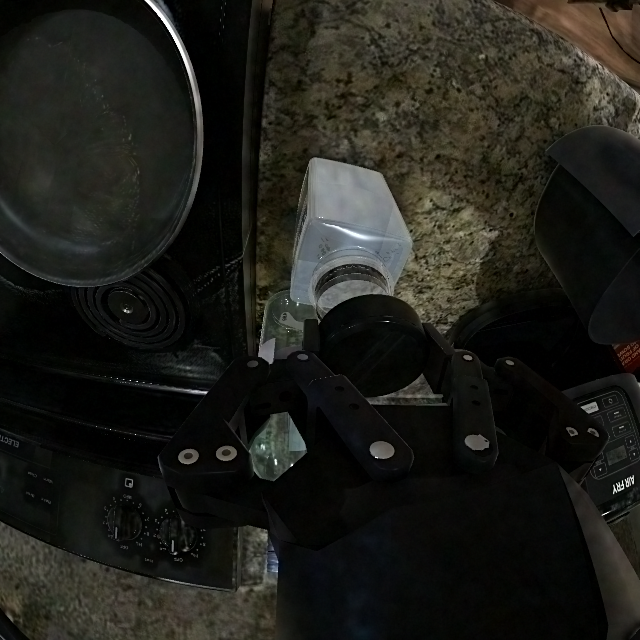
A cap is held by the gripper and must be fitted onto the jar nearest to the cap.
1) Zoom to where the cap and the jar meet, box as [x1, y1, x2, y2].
[290, 190, 530, 430]
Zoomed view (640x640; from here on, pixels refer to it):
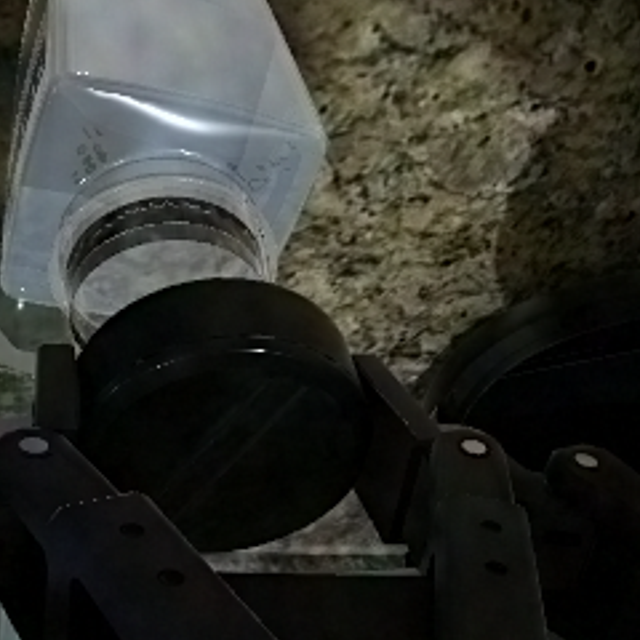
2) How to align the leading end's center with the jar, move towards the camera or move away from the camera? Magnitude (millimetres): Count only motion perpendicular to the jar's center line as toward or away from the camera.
12.5 mm away
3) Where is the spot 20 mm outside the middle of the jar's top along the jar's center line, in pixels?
x=177, y=382
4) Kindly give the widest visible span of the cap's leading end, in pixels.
284
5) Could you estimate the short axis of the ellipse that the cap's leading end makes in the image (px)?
204
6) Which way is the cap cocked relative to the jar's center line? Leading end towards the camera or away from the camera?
away
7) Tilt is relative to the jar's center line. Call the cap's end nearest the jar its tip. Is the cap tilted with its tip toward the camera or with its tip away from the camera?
It's tilted 6° with its tip away from the camera.
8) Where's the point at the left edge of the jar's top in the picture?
x=64, y=332
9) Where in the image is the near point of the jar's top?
x=156, y=235
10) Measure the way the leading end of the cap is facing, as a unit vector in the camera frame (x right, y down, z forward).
[-0.01, -0.65, 0.76]
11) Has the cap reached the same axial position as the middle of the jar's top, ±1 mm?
no
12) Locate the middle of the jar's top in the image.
x=169, y=317
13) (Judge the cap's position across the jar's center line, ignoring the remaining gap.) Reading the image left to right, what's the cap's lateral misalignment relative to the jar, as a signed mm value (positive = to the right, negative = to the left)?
+6.6 mm
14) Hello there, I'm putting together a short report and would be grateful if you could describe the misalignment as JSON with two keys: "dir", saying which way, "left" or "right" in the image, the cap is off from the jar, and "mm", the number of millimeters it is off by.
{"dir": "right", "mm": 6.6}
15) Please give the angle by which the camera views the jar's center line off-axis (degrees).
45
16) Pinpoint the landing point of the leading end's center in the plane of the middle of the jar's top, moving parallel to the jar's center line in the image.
x=193, y=273
